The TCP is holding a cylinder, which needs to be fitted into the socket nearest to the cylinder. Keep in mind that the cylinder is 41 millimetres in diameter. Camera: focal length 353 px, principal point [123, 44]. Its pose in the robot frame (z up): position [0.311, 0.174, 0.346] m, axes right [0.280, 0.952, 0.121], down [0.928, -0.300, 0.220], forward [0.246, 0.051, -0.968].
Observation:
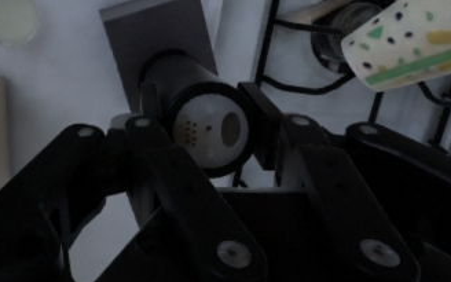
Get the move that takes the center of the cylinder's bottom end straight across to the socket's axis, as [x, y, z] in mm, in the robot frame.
[-2.0, -0.5, 0.0]

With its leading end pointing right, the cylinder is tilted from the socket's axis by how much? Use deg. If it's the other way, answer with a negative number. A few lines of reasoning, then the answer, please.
Leading end at [175, 86]
50 mm back along its center line: [189, 106]
If it were straight, that would be at [201, 120]
The difference has a component of 12.4 px left
At about 1.95 px/mm, that's 12.4 / 1.95 = 6.4 mm
Its back end leans asin(6.4 / 50) = 7° that way, so its leading end points right
Final answer: 7

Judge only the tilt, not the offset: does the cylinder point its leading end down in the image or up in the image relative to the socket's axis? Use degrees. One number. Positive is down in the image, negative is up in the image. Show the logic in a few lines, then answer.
Leading end at [175, 86]
50 mm back along its center line: [189, 106]
If it were straight, that would be at [201, 120]
The difference has a component of 14.3 px up in the image
At about 1.87 px/mm, that's 14.3 / 1.87 = 7.6 mm
Its back end leans asin(7.6 / 50) = 9° that way, so its leading end points down in the image
Final answer: 9

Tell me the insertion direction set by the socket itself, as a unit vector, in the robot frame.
[0.00, 0.00, -1.00]

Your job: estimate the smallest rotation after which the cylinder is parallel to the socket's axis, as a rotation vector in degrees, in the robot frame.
[-5, 11, 0]

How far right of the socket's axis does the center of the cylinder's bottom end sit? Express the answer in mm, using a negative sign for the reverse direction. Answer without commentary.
1.1

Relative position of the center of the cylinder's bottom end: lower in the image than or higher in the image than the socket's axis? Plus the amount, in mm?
1.8 mm lower

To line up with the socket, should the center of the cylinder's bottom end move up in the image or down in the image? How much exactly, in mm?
1.8 mm up
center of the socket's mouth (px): [171, 81]
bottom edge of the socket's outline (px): [170, 113]
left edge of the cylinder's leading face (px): [143, 87]
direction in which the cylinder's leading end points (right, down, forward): [0.01, -0.07, 1.00]
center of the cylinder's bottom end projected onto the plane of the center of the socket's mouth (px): [173, 84]
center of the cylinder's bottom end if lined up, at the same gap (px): [173, 84]
